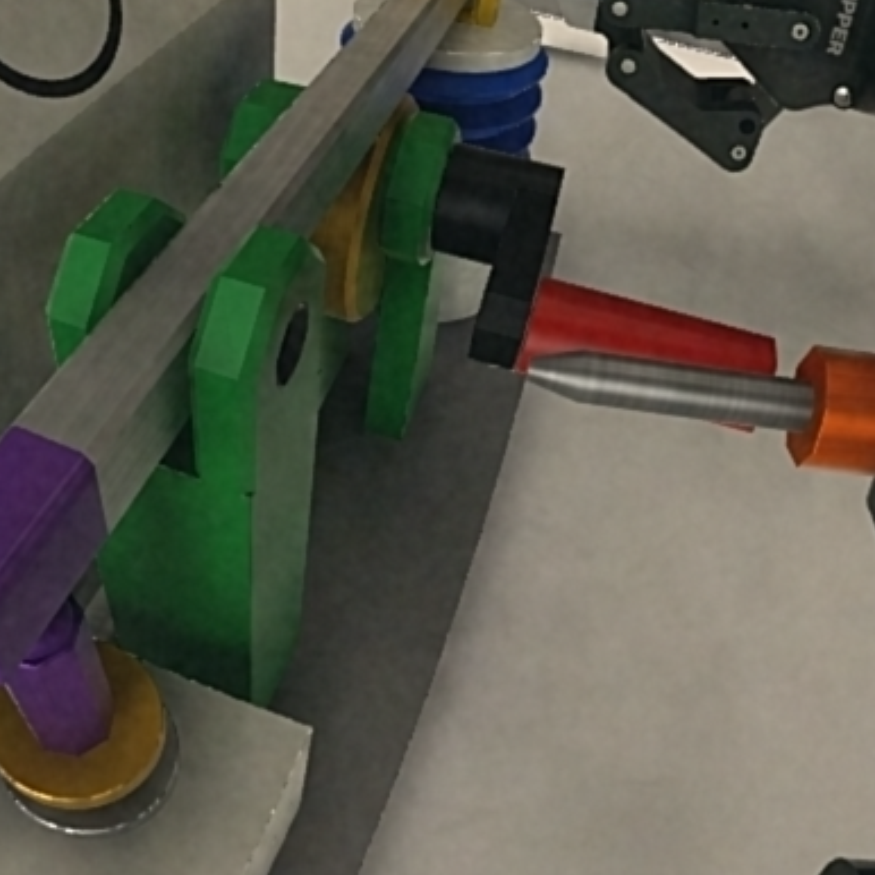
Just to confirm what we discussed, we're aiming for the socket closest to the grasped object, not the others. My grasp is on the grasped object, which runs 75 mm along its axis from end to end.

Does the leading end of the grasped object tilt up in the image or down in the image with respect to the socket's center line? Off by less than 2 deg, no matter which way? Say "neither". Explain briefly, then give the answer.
Leading end at (527, 368)
30 mm back along its center line: (781, 403)
If it were straight, that would be at (775, 436)
The difference has a component of 33.4 px up in the image
At about 8.97 px/mm, that's 33.4 / 8.97 = 3.7 mm
Its back end leans asin(3.7 / 30) = 7° that way, so its leading end points down in the image
Answer: Down
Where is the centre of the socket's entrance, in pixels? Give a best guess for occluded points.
(292, 345)
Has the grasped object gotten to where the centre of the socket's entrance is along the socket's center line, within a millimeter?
No
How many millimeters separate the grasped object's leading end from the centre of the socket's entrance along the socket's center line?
26.5 mm
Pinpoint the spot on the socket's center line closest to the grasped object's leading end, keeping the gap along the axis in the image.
(515, 411)
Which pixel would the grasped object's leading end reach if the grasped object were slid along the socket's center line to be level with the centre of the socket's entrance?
(306, 305)
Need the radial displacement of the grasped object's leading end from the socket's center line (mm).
5.0
